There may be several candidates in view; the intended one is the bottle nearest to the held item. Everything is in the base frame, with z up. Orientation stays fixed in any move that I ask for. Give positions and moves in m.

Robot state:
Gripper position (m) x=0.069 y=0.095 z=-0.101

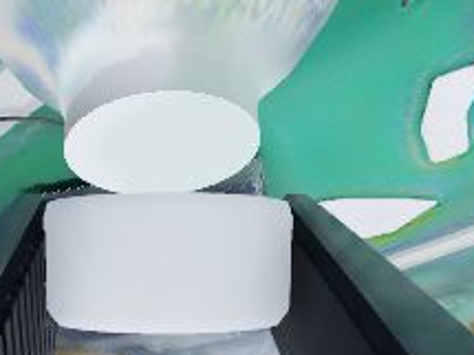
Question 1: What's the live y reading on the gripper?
0.095
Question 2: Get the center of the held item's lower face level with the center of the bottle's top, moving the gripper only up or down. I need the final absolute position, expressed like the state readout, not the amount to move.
x=0.069 y=0.095 z=-0.111
